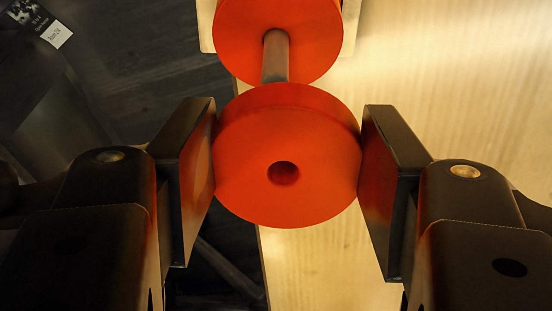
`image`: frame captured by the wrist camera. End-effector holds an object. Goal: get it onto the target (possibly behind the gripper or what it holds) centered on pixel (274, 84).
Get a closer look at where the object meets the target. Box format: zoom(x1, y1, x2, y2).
zoom(160, 10, 370, 220)
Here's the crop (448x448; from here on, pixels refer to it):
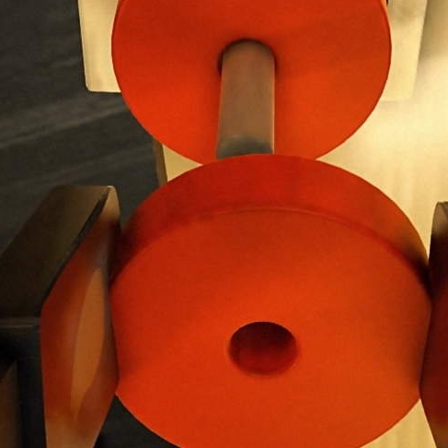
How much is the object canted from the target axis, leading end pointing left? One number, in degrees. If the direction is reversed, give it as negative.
-0.8
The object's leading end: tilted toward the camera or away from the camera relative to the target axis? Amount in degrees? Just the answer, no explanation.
5.2° away
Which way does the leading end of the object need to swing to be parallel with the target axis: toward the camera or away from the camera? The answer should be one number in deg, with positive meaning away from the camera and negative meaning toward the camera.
-5.2
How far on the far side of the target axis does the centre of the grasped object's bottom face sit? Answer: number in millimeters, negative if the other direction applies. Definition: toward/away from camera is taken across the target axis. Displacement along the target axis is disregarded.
8.7
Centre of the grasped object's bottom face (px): (269, 292)
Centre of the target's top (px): (245, 159)
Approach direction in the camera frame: [0.02, -0.69, 0.72]
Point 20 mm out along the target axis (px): (241, 273)
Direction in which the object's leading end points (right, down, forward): [0.03, -0.62, 0.78]
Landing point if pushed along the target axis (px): (269, 217)
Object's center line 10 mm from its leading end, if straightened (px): (268, 355)
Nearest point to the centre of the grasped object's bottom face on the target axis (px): (242, 232)
